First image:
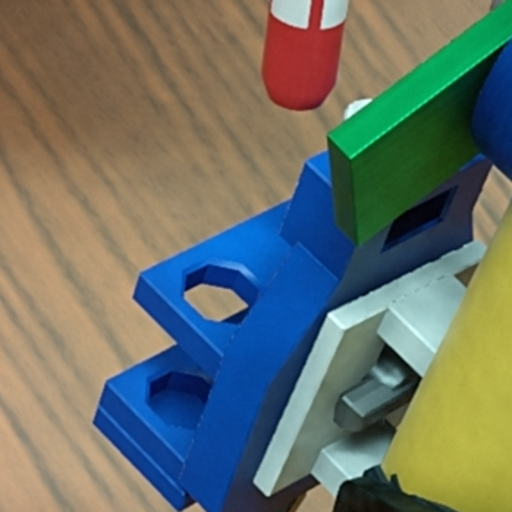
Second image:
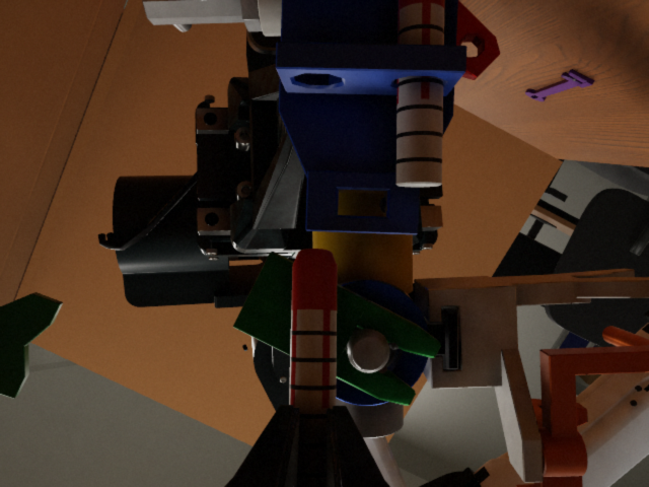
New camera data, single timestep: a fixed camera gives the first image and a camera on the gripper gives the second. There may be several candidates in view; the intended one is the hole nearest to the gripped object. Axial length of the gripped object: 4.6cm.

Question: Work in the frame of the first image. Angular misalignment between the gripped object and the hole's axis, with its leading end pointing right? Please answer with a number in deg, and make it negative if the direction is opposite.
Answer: 11
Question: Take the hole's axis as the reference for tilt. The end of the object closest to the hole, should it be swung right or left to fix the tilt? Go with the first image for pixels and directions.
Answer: It should be swung left.
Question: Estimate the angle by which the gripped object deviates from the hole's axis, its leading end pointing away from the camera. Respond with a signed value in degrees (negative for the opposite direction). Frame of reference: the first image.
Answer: -8
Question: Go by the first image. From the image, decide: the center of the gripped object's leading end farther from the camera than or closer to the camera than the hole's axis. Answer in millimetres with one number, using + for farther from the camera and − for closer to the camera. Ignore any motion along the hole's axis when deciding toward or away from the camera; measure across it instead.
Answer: 0.0
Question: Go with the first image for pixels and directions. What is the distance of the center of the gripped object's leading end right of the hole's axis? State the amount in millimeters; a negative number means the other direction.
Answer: 0.1
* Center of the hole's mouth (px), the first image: (223, 291)
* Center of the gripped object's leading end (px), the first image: (295, 97)
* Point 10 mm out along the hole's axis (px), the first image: (243, 237)
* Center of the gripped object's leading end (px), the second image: (315, 251)
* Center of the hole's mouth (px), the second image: (318, 81)
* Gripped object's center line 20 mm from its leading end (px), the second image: (313, 352)
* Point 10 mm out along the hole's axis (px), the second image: (317, 131)
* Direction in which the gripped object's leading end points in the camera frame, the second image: [0.01, -0.98, 0.19]
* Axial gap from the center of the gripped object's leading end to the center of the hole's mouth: 34.1 mm
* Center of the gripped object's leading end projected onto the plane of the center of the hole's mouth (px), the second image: (318, 81)
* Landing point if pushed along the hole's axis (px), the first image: (223, 291)
